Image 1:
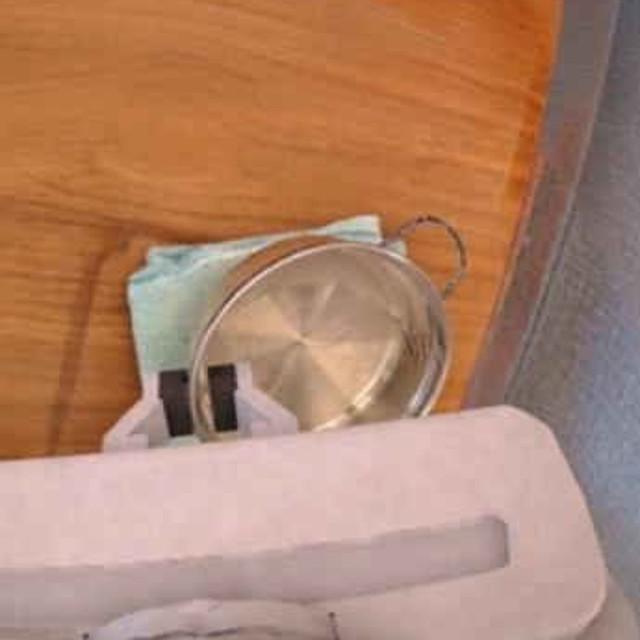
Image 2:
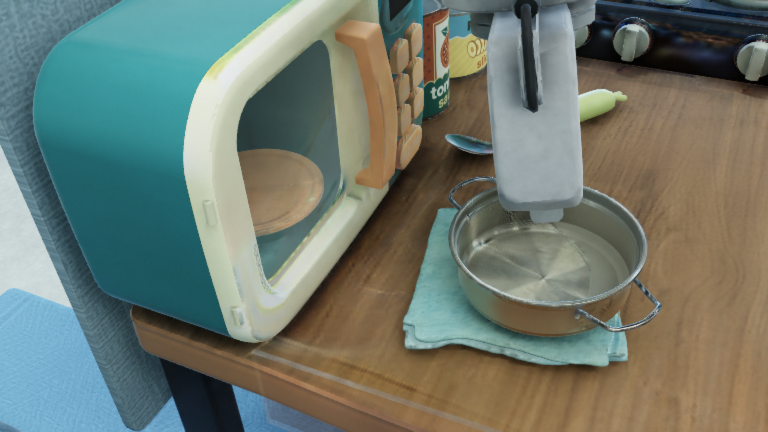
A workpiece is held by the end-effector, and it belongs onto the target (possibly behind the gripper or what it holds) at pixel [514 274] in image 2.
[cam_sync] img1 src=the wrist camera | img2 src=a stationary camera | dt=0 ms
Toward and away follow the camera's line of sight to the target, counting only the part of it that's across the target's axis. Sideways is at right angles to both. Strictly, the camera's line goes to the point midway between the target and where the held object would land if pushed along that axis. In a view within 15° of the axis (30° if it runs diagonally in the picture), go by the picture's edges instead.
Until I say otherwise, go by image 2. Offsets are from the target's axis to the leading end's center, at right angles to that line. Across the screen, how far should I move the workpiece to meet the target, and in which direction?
15 mm to the left

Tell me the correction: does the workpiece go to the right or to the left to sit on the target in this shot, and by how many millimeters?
To the left, 15 millimeters

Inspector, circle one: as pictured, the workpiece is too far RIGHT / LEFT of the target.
Right

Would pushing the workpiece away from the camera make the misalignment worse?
No

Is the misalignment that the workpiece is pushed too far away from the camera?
No
